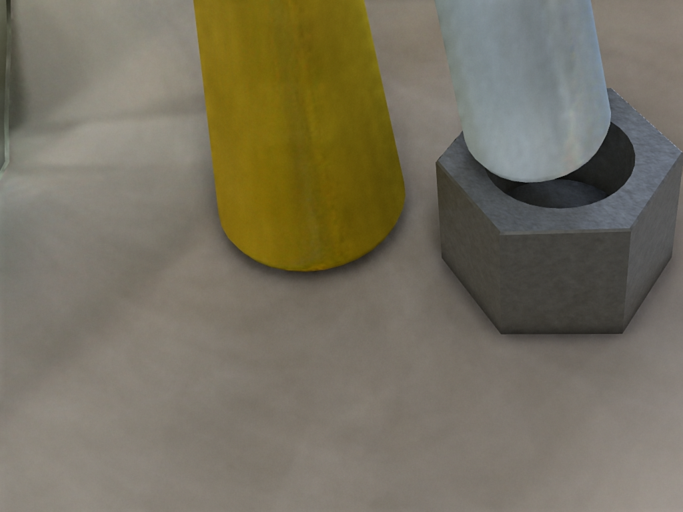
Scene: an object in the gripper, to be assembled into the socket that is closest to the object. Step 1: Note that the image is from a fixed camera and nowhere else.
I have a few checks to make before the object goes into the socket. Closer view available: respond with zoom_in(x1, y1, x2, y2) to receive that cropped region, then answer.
zoom_in(343, 0, 683, 340)
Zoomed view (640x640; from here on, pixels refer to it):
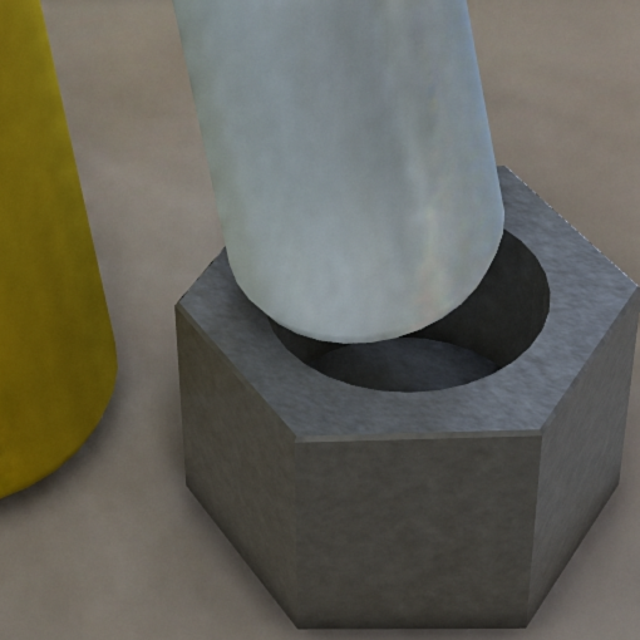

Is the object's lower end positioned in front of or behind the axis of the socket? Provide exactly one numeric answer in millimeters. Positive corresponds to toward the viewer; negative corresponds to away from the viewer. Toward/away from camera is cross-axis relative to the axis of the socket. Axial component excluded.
-3.3

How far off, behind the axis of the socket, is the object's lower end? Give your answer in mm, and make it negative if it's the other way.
3.3

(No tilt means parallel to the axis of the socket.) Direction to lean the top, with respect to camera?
Away from the camera.

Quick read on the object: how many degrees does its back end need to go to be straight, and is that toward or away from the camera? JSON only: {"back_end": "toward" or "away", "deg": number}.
{"back_end": "away", "deg": 6.3}

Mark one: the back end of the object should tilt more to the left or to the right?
right
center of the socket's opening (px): [405, 294]
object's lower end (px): [367, 247]
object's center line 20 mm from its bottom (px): [346, 140]
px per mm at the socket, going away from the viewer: 5.0
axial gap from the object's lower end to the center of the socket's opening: 5.2 mm
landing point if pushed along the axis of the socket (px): [367, 277]
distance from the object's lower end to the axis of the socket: 6.1 mm
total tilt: 10.3°
